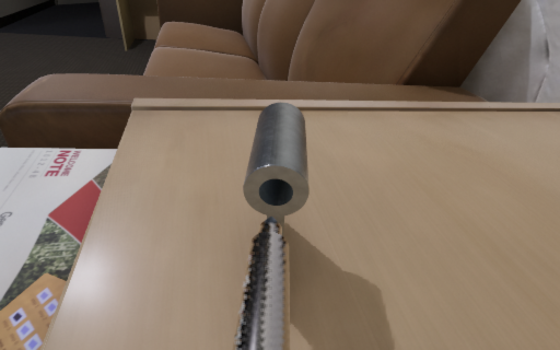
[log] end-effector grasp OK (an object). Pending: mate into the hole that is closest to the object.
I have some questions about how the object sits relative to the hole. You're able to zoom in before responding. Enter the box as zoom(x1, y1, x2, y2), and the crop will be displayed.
zoom(120, 100, 370, 350)
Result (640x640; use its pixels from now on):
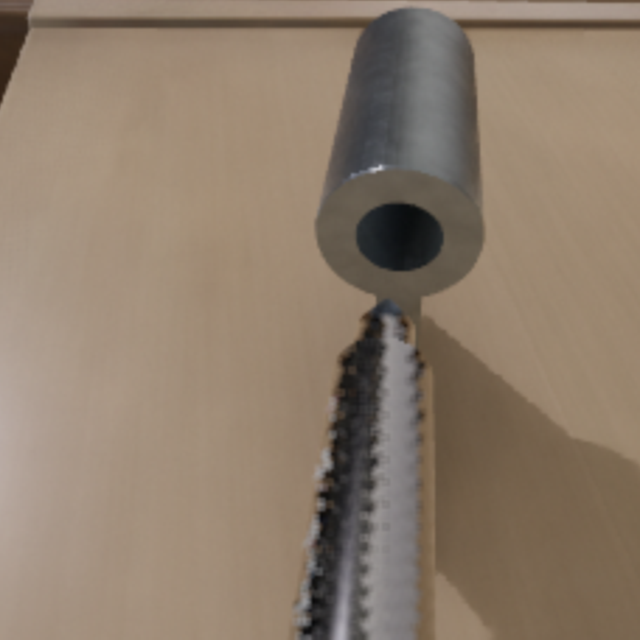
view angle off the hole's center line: 39°
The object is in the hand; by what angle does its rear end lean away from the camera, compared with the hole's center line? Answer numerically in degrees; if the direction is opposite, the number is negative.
-9
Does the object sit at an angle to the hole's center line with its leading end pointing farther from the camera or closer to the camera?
farther
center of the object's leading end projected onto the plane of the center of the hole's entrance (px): (395, 218)
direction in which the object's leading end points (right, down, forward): [0.02, -0.45, 0.89]
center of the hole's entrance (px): (399, 238)
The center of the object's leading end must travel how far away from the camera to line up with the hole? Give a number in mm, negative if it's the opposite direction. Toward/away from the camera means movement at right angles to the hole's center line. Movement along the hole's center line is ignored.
2.9
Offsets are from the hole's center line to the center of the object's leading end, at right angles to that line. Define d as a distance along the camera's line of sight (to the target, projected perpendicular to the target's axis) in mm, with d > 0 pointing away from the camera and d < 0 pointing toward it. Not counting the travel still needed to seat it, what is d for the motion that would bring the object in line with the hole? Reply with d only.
2.9
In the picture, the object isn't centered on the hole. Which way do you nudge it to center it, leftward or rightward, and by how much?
Rightward, 0.7 mm
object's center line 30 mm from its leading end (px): (369, 544)
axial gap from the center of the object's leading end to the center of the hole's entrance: 14.7 mm
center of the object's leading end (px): (387, 303)
